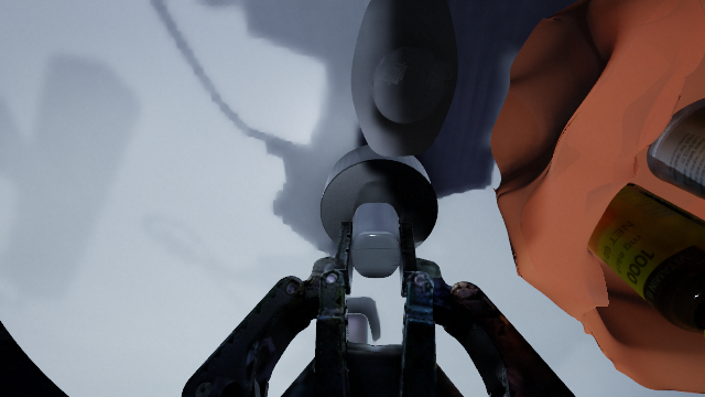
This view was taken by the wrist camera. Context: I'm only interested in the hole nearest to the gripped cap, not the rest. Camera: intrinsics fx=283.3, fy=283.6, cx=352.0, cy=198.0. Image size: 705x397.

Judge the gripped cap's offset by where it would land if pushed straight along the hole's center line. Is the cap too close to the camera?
No.
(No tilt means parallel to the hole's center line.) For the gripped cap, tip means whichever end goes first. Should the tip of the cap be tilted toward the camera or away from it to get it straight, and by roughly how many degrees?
Away from the camera, 17°
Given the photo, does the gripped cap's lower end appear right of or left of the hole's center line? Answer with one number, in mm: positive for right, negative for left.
-2.3
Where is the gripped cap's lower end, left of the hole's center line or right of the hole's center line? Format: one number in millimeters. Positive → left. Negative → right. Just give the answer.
2.3
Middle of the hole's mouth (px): (378, 214)
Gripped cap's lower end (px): (375, 228)
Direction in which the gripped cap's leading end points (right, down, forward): [0.05, -0.71, 0.70]
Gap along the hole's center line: 9.7 mm
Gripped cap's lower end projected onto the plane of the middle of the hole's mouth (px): (375, 219)
